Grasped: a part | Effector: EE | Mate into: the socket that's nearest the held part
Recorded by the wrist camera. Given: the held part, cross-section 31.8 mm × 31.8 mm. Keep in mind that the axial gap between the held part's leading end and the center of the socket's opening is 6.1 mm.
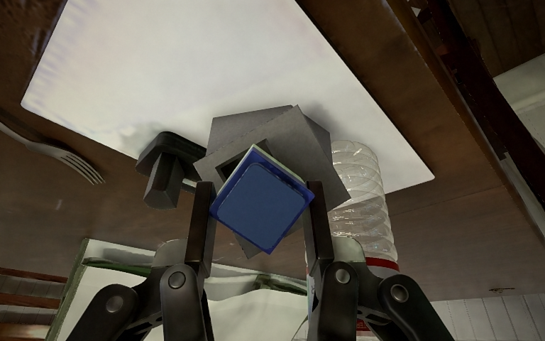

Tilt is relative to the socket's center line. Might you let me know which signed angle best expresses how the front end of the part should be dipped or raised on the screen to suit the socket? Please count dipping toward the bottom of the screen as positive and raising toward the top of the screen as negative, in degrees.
+11°

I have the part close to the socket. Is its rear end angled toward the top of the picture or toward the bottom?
Bottom

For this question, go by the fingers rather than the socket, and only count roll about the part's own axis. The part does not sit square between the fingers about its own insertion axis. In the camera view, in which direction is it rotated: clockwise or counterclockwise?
Clockwise

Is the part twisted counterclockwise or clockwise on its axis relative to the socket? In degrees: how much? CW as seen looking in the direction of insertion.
24° counterclockwise

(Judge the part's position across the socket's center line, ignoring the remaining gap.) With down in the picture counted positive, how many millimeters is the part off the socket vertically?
3.3 mm

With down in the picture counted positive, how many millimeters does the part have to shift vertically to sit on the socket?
-3.3 mm
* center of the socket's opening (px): [255, 178]
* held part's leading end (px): [260, 184]
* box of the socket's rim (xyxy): [214, 138, 295, 219]
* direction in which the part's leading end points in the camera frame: [-0.05, -0.17, 0.98]
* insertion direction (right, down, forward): [-0.05, 0.02, 1.00]
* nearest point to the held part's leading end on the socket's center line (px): [255, 178]
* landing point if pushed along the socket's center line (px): [260, 184]
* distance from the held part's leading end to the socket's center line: 0.41 cm
